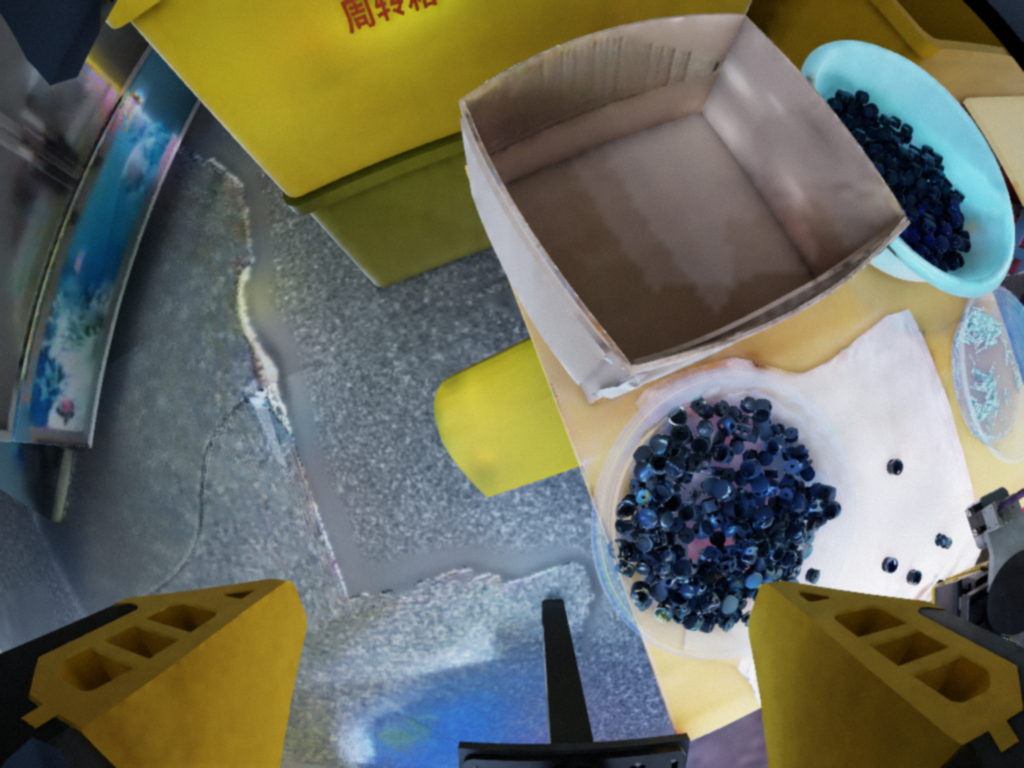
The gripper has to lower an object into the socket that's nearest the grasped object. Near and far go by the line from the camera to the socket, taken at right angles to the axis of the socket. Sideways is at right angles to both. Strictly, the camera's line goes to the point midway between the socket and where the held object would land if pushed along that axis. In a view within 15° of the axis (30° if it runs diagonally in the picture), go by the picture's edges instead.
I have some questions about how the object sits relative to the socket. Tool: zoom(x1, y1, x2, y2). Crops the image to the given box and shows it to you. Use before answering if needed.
zoom(880, 540, 980, 640)
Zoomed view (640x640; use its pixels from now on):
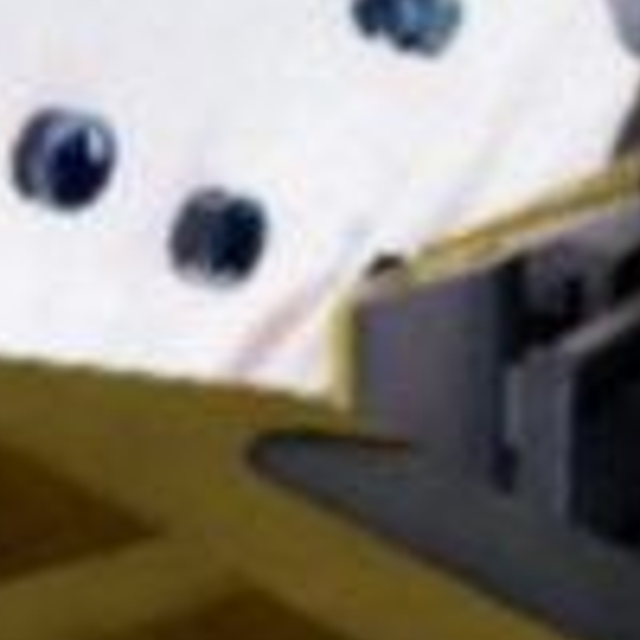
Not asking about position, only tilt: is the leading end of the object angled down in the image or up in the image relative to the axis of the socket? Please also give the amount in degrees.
Can't tell exactly from this view: probably between 25° up and 4° down. A closer look or another angle would help.
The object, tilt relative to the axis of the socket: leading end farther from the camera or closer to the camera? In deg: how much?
Hard to tell from this view: probably between 0° and 29° farther. A closer look or another angle would help.
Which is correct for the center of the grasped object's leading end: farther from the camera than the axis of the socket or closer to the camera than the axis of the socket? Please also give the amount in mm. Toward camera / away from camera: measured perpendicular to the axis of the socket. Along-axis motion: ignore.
Farther, 0.9 mm
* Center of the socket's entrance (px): (237, 245)
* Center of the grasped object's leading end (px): (379, 294)
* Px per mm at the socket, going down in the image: 6.2
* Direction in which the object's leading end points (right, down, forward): [0.14, 0.15, 0.98]
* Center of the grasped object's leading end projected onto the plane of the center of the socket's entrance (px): (237, 254)
